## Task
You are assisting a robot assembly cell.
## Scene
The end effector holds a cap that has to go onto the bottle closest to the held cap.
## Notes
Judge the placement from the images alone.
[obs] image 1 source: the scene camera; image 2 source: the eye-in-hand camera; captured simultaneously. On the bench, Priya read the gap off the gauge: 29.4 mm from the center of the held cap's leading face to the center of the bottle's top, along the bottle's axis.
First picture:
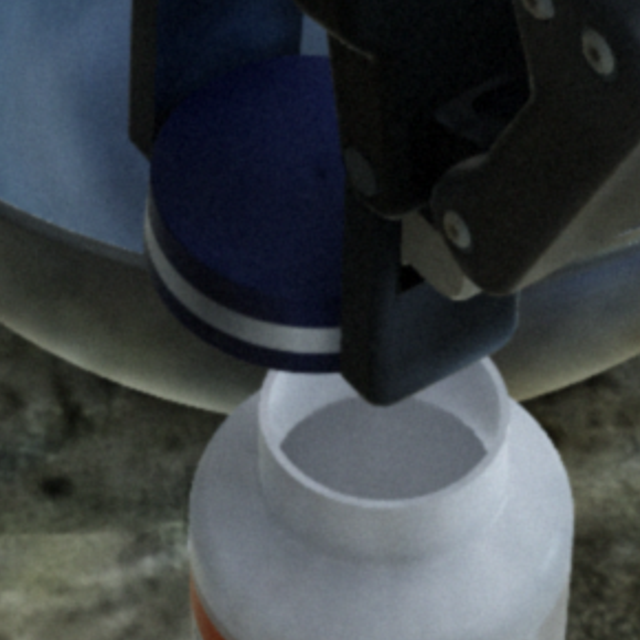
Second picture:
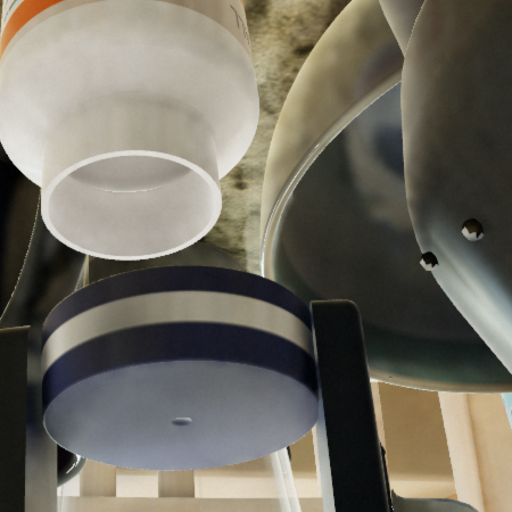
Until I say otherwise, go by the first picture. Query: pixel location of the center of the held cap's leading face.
(310, 247)

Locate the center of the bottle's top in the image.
(384, 408)

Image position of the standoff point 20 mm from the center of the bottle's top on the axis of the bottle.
(387, 306)

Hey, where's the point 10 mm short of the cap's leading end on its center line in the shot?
(313, 192)

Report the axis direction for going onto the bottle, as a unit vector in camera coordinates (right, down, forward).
[-0.06, 0.59, 0.80]

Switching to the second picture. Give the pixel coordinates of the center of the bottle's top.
(131, 209)

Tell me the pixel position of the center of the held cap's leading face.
(176, 335)

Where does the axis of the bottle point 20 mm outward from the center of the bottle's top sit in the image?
(135, 308)

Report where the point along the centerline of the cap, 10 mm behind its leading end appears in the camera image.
(180, 398)

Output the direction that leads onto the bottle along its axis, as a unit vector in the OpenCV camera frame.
[-0.04, -0.77, 0.64]

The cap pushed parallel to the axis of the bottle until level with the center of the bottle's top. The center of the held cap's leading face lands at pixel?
(165, 181)

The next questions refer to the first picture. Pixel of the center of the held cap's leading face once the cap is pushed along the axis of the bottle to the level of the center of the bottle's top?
(309, 399)

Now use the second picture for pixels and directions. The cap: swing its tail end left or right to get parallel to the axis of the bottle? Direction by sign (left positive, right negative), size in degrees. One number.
-1

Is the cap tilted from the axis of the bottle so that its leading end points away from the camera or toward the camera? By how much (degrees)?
Toward, 1°

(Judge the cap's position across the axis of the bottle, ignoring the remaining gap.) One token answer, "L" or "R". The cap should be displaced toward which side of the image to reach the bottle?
L

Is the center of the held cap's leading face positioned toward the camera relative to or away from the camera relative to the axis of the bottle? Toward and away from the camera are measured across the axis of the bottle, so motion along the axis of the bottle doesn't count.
Toward

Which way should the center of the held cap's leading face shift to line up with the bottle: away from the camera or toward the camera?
Away

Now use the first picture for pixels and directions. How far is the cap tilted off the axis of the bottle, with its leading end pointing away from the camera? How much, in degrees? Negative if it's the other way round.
0
